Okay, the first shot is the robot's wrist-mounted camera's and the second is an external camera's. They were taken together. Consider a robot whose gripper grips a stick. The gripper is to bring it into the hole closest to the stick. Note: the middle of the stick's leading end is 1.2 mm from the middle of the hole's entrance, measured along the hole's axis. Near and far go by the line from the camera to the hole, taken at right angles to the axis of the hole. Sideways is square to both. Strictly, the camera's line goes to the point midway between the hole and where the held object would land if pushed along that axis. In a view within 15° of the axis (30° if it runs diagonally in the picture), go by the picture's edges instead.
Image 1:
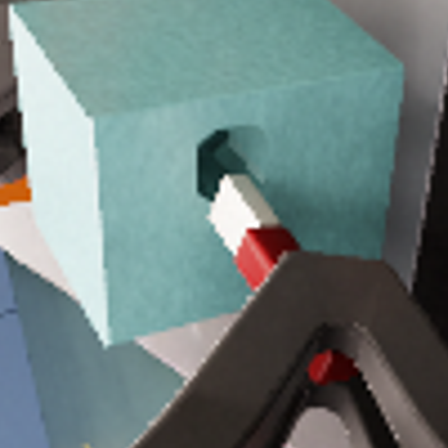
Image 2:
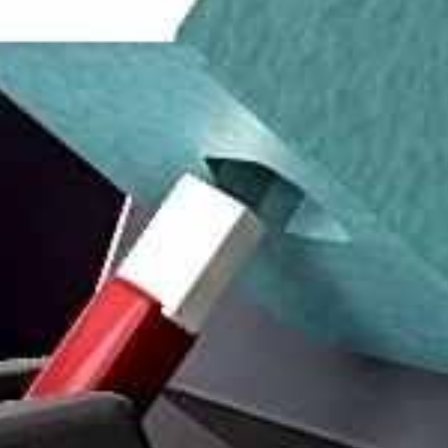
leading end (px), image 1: [227, 195]
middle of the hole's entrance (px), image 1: [232, 163]
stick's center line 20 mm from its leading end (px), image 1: [293, 292]
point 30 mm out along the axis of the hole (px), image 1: [333, 285]
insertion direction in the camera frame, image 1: [-0.53, -0.58, 0.62]
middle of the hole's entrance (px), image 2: [276, 199]
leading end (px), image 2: [227, 199]
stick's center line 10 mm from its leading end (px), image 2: [156, 302]
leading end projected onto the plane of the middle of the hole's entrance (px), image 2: [235, 186]
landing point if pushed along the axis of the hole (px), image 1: [223, 191]

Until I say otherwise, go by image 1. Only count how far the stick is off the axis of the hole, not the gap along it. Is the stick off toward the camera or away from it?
away

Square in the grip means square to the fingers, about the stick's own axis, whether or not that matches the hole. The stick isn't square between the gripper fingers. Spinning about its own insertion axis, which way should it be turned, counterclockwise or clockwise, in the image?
counterclockwise

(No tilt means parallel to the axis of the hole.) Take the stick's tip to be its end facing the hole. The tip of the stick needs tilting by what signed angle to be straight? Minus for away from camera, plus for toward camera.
-9°

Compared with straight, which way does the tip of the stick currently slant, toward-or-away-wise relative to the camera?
Toward the camera
